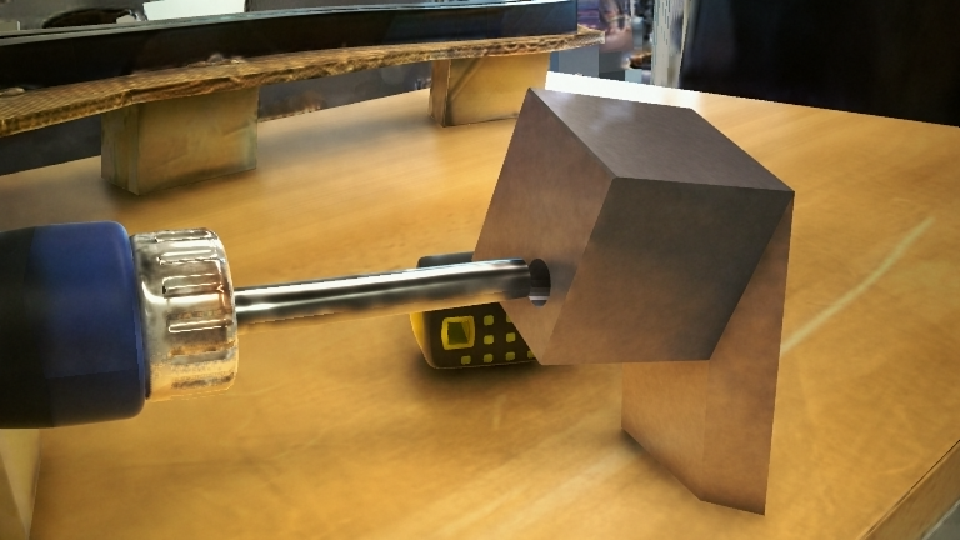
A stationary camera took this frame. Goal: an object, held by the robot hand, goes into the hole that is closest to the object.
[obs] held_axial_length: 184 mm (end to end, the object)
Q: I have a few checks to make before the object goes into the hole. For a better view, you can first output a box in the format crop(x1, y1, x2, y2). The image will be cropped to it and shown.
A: crop(360, 130, 600, 370)
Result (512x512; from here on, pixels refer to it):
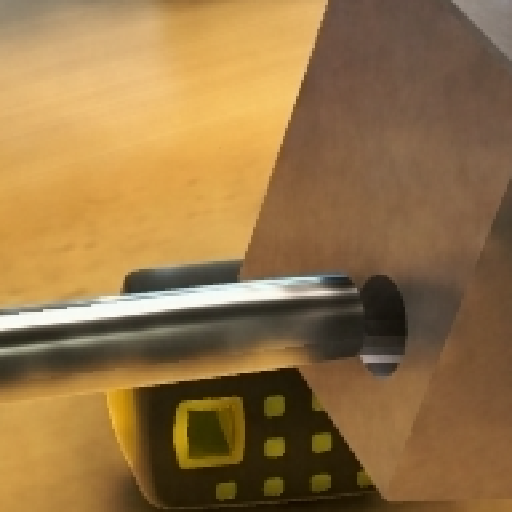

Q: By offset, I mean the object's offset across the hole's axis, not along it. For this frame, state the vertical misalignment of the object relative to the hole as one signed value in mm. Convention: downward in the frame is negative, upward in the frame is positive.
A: +1 mm

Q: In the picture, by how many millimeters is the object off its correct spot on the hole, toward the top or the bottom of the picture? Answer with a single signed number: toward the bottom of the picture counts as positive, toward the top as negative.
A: -1 mm

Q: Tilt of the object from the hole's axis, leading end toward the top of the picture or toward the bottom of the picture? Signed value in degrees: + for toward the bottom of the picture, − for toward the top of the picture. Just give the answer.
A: -6

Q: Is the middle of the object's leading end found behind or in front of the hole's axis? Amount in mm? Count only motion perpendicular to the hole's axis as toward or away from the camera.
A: behind, 5 mm

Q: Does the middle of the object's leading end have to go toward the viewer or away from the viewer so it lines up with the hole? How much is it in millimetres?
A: toward, 5 mm

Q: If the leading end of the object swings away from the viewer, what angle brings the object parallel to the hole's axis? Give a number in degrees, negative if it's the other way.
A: 4

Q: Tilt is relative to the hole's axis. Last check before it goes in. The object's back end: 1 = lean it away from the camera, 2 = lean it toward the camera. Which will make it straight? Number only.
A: 2
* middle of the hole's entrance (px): (380, 325)
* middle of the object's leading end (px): (345, 315)
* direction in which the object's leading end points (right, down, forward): [0.91, -0.09, 0.40]

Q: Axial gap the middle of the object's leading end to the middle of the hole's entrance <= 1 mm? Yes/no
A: yes
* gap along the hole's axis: 1 mm
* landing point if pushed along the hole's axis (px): (352, 315)
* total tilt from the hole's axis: 7 deg
